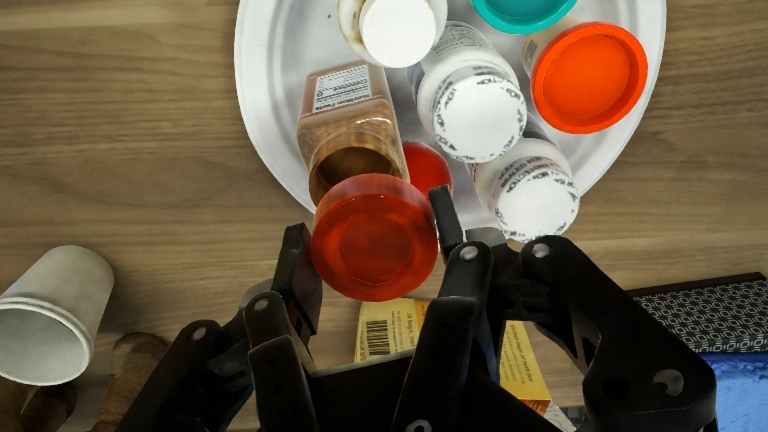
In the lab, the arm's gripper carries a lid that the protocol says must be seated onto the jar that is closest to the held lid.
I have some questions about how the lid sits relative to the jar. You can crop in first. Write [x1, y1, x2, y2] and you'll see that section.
[220, 70, 480, 330]
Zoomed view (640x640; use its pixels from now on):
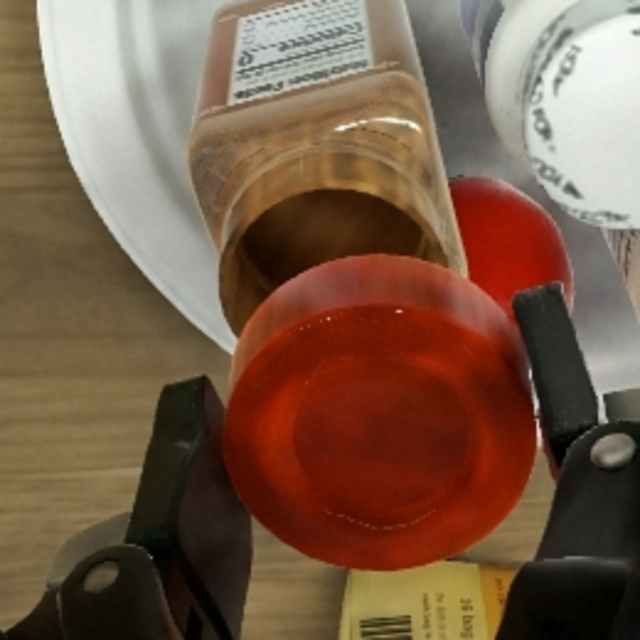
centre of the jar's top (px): (334, 287)
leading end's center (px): (380, 390)
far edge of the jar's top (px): (341, 386)
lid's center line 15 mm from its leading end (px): (380, 446)
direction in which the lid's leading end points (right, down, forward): [-0.02, -0.49, 0.87]
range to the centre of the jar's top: 21.4 cm
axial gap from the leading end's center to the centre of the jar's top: 21.6 mm
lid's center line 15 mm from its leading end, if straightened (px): (385, 450)
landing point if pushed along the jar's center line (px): (374, 317)
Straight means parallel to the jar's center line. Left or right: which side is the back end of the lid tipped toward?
Left
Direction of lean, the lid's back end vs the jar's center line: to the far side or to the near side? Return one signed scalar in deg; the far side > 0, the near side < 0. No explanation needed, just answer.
-2
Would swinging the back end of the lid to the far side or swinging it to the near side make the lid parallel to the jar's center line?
far side
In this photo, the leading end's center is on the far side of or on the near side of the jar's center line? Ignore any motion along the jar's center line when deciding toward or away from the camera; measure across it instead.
far side
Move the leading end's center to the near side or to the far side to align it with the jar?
near side
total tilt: 3°
